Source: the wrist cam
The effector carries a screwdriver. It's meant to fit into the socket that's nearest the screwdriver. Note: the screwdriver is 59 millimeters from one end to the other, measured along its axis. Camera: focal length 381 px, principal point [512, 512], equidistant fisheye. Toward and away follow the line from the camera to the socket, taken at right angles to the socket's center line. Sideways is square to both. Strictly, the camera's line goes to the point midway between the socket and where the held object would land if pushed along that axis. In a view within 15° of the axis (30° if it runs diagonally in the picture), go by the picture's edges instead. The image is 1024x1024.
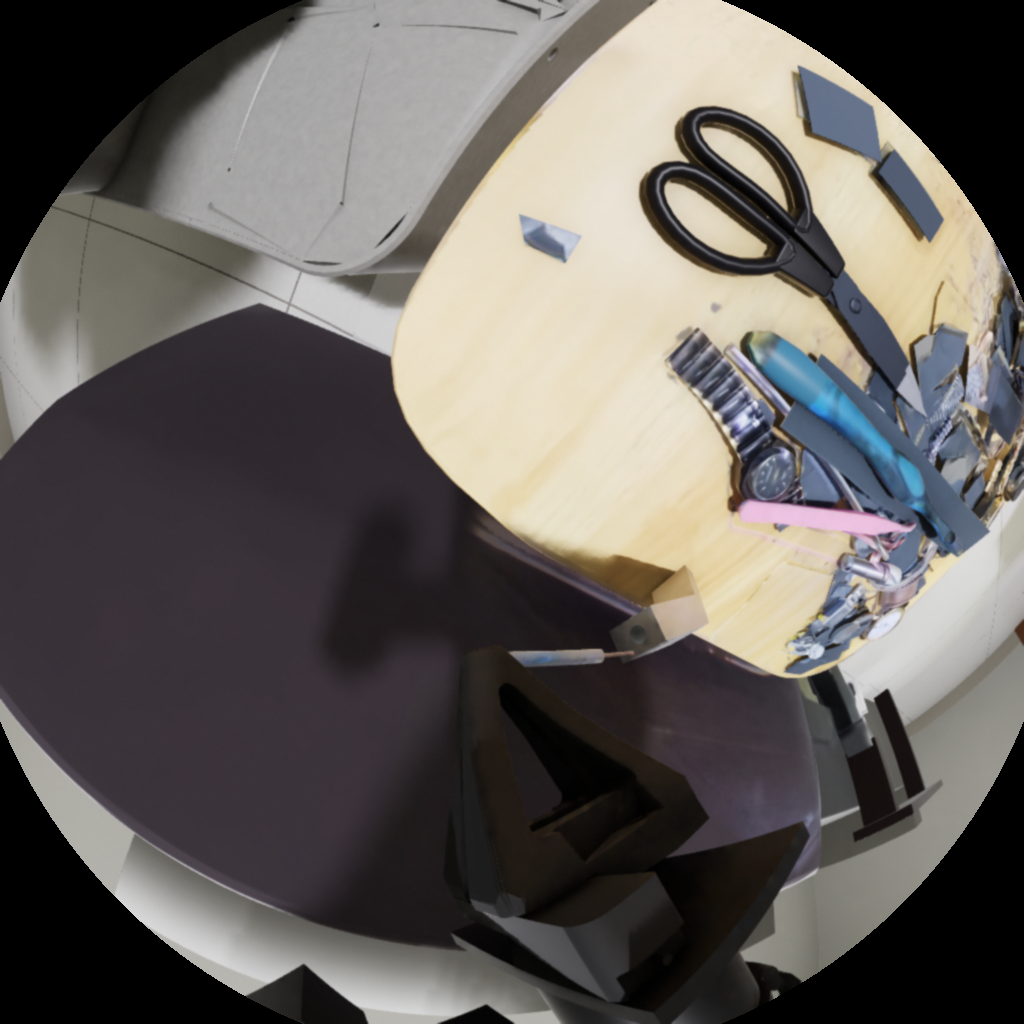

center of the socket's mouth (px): [637, 634]
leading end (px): [632, 653]
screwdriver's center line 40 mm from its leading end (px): [535, 658]
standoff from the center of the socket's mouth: 9.7 mm
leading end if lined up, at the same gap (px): [623, 638]
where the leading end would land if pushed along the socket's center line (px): [646, 648]
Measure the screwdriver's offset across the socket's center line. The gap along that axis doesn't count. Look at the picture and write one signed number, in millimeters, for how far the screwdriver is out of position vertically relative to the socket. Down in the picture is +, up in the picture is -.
+6.7 mm
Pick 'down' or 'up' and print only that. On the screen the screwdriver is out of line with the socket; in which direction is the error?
down
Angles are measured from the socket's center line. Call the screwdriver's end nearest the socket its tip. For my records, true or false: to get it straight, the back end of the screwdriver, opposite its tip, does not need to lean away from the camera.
True
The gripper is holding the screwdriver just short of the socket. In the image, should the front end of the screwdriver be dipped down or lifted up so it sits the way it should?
up
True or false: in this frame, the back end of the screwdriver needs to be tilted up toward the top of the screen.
False
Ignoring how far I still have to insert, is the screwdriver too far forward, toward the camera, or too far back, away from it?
It's too far forward.
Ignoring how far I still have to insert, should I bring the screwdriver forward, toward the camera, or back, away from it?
I should bring it back.
